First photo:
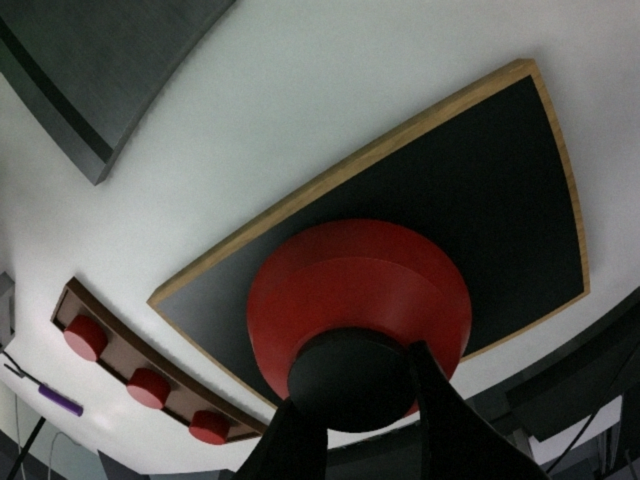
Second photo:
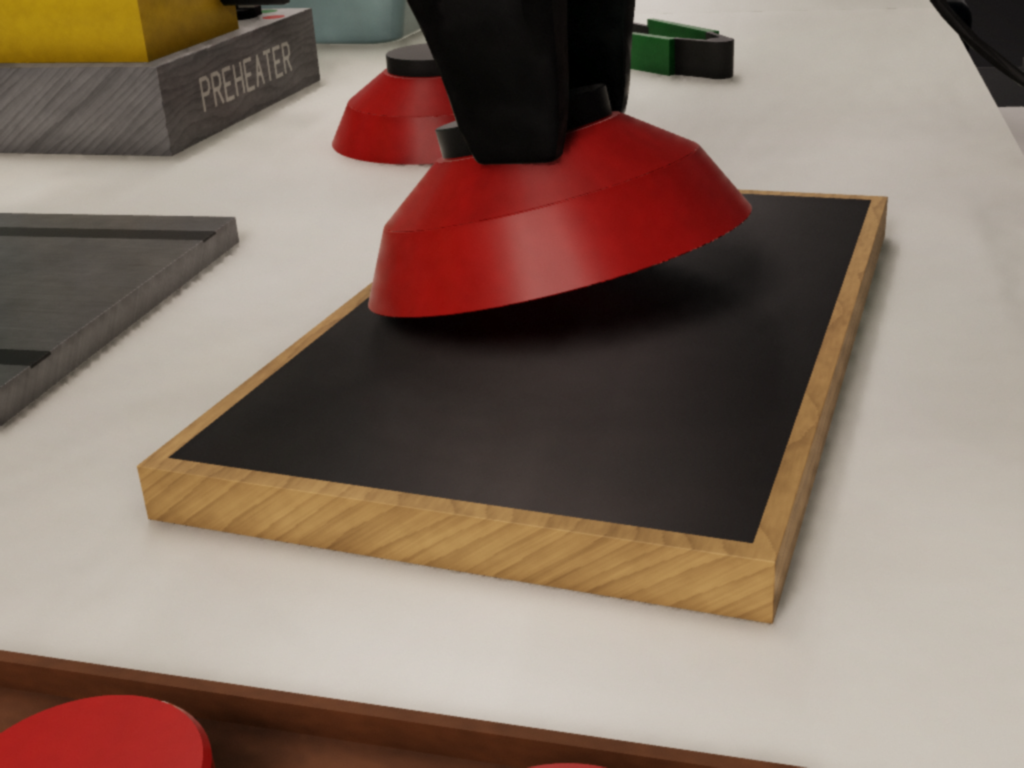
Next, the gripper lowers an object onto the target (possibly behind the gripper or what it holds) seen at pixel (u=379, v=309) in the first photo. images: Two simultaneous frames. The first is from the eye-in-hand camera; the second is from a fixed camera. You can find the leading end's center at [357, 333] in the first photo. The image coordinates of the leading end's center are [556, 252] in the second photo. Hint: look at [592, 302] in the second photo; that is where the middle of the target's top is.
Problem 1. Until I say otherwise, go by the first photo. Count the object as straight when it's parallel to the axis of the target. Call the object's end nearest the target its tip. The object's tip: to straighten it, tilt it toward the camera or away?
Toward, by 14°.
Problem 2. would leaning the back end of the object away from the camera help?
yes
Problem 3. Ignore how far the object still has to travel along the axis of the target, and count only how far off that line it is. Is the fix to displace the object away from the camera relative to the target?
Yes
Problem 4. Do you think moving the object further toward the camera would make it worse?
Yes
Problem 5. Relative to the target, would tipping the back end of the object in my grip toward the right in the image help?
Yes
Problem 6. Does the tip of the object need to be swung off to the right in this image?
No.
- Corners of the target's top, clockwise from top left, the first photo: [144, 302], [534, 56], [591, 293], [289, 420]
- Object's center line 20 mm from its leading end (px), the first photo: [355, 359]
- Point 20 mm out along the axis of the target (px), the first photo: [382, 339]
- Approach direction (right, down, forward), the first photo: [0.08, -0.49, 0.87]
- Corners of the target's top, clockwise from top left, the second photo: [133, 466], [504, 177], [889, 196], [777, 563]
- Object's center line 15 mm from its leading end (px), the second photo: [543, 199]
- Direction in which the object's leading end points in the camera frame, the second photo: [0.25, 0.93, 0.27]
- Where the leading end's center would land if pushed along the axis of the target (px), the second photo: [559, 311]
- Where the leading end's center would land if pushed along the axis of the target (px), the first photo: [357, 308]
